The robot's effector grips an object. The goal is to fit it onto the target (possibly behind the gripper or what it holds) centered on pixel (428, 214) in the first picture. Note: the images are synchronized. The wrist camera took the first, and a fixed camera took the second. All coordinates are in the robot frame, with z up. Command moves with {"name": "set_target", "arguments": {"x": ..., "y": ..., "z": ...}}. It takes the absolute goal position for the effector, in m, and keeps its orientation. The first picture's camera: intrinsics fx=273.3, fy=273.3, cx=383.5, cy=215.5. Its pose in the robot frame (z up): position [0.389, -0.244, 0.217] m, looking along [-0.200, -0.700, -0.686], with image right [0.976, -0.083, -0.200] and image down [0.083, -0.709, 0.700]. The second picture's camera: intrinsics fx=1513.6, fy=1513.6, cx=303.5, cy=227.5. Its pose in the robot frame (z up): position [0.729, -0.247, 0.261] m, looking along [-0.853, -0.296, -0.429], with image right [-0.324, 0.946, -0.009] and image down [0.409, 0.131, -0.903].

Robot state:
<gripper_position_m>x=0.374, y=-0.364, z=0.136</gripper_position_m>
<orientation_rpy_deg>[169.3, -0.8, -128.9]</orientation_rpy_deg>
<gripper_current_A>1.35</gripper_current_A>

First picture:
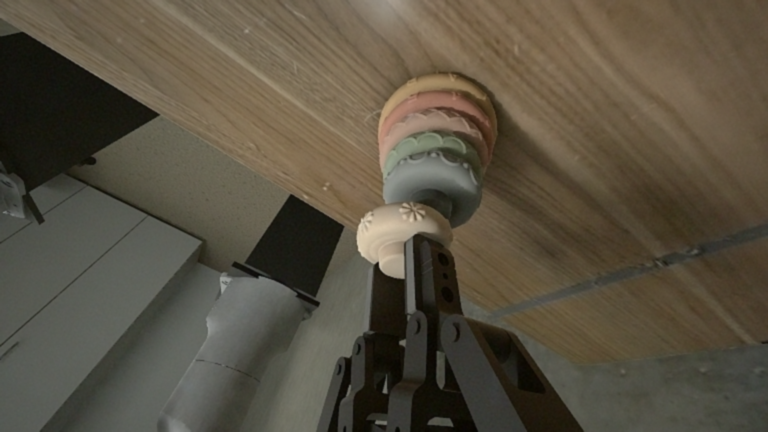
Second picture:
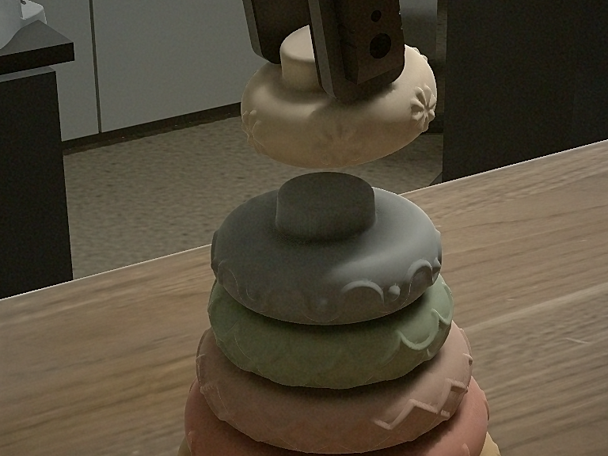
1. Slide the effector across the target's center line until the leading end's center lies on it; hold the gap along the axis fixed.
{"name": "set_target", "arguments": {"x": 0.387, "y": -0.365, "z": 0.136}}

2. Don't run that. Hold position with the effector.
{"name": "set_target", "arguments": {"x": 0.374, "y": -0.364, "z": 0.136}}
